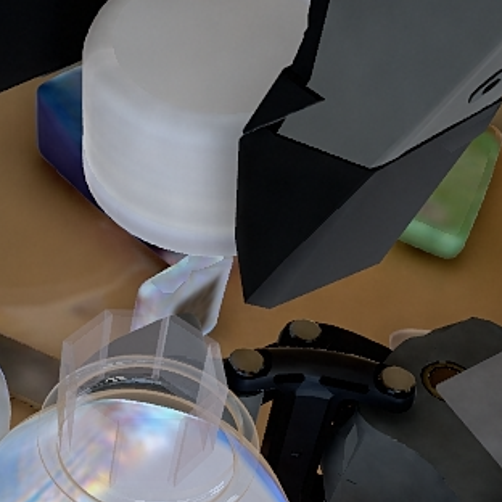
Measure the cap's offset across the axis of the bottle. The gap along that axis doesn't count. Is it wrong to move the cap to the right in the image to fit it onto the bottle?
Yes
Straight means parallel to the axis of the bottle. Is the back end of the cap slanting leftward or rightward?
It slants leftward.
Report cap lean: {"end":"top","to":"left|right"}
{"end":"top","to":"left"}
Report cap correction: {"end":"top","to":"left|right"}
{"end":"top","to":"right"}
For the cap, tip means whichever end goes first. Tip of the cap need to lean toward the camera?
Yes
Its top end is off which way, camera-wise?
Toward the camera.
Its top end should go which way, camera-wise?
Away from the camera.
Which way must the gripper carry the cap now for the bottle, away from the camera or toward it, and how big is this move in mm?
Away from the camera, 3 mm.
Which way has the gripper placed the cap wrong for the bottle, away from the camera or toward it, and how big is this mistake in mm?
Toward the camera, 3 mm.
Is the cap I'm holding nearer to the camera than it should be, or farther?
It's nearer than it should be.
